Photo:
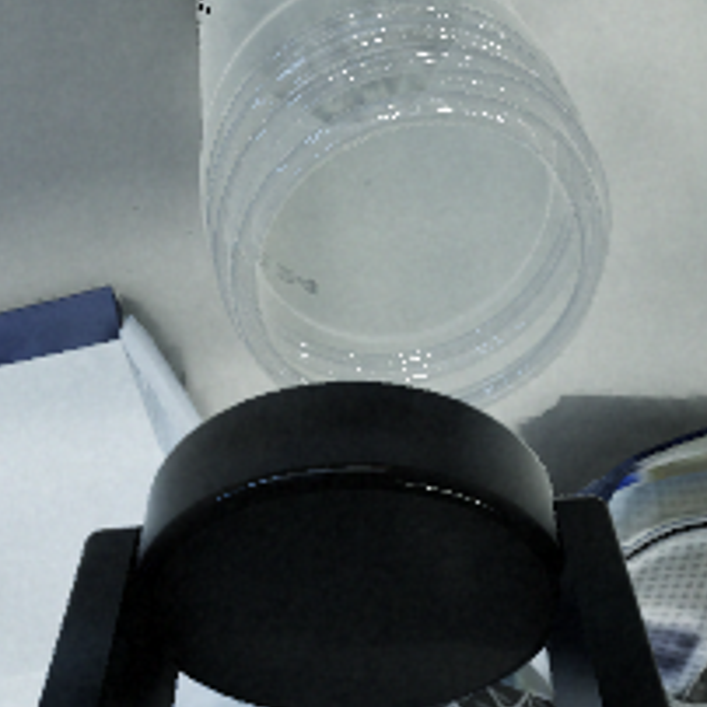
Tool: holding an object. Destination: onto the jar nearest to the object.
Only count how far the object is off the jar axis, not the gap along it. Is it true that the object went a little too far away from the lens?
Yes
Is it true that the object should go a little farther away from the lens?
No
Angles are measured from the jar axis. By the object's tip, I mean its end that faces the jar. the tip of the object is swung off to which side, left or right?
right
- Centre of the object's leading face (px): [353, 534]
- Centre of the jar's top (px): [423, 293]
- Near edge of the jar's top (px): [394, 98]
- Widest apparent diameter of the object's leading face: 407 px
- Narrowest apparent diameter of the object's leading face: 261 px
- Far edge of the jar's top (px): [443, 429]
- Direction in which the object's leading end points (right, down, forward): [-0.05, -0.79, 0.62]
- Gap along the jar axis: 13.3 mm
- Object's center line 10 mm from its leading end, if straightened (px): [364, 599]
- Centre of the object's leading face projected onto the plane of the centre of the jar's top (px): [341, 458]
